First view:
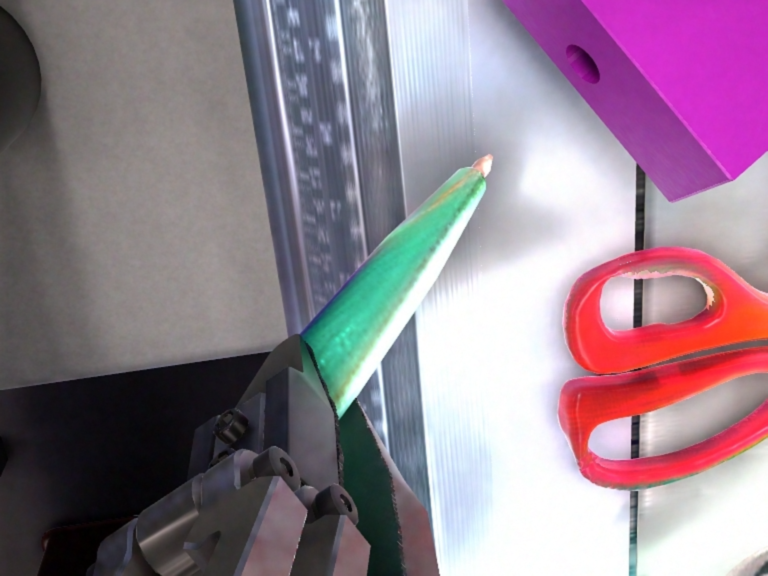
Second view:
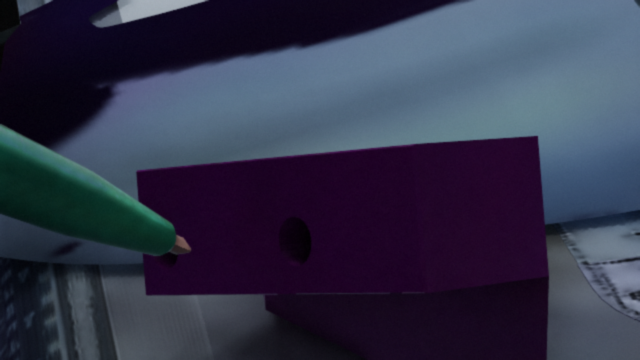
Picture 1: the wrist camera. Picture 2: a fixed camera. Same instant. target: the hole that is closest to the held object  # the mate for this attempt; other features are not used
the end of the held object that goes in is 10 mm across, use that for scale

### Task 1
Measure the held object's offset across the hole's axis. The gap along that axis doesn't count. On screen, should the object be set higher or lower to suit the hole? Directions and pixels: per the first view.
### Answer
higher

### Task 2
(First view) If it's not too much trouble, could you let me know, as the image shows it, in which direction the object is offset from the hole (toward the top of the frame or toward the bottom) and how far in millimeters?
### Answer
Toward the bottom of the frame, 3 mm

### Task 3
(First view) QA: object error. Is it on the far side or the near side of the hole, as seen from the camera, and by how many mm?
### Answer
Near side, 1 mm

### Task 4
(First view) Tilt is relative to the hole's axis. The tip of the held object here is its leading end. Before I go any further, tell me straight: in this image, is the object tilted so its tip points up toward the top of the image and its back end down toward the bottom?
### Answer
Yes

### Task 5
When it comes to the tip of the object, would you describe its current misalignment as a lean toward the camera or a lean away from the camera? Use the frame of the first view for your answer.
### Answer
Away

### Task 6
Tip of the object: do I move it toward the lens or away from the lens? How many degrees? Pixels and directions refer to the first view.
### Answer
Toward the lens, 21°

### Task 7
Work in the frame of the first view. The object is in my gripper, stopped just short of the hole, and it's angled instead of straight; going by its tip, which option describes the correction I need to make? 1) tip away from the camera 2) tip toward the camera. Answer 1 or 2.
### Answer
2
